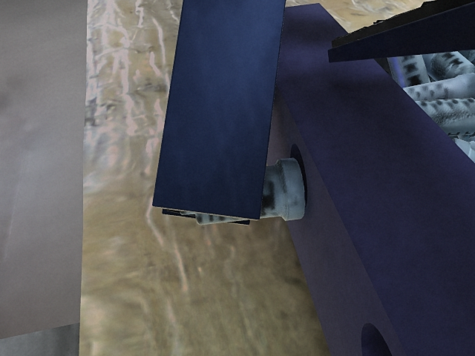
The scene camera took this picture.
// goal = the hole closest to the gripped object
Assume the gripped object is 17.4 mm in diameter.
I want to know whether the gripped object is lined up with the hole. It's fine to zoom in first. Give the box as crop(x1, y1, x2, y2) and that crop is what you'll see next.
crop(210, 90, 350, 230)
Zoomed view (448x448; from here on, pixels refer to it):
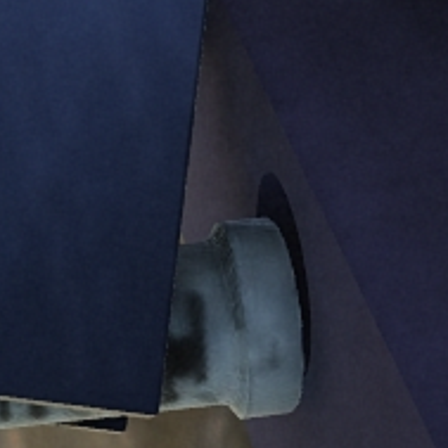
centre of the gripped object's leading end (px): (280, 314)
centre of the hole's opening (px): (282, 275)
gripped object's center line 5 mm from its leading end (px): (225, 321)
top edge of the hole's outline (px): (265, 171)
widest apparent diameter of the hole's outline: 211 px
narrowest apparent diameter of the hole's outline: 44 px
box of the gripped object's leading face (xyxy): [259, 216, 305, 412]
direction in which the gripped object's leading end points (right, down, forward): [0.99, -0.12, 0.06]
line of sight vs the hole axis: 78°
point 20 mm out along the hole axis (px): (61, 309)
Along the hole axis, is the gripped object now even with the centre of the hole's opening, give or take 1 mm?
yes
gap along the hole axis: 0.7 mm
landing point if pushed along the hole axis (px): (288, 313)
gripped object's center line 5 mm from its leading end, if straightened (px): (225, 322)
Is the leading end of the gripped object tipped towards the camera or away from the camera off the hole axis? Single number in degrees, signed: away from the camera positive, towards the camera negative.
0
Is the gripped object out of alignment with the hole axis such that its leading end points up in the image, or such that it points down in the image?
down
